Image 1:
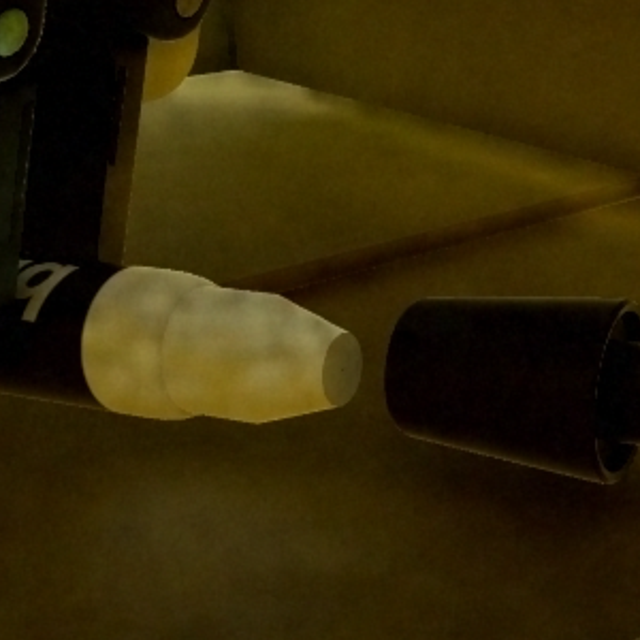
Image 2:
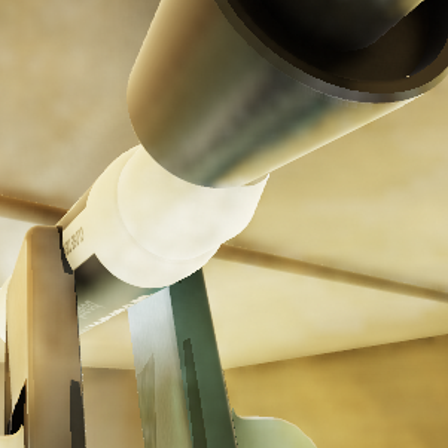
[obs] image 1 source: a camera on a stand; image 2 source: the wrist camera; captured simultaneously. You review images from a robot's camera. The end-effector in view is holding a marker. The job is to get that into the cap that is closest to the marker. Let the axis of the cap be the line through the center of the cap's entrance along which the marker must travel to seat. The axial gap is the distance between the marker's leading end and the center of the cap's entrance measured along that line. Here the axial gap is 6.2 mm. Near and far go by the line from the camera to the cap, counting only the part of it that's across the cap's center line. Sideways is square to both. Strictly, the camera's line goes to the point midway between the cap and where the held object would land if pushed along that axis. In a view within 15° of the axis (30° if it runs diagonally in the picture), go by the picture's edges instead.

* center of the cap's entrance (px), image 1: (419, 366)
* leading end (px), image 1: (342, 369)
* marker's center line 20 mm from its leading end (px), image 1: (192, 348)
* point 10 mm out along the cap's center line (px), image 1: (340, 356)
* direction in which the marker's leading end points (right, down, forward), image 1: [0.89, 0.10, -0.43]
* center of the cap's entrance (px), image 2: (205, 108)
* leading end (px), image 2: (238, 147)
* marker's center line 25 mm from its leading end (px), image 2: (155, 213)
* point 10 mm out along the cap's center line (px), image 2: (170, 145)
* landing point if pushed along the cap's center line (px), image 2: (264, 124)
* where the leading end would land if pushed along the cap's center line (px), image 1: (393, 376)

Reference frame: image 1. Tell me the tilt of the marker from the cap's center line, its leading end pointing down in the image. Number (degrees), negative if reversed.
+0.7

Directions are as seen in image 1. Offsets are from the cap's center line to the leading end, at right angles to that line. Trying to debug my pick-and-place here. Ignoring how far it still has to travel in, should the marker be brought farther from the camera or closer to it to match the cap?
Farther

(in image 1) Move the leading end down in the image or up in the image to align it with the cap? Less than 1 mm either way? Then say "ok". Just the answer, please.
up

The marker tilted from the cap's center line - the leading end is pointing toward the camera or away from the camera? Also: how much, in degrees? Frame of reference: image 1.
1.6° toward

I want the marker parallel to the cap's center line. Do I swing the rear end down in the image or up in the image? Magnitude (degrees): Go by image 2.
1.2° down
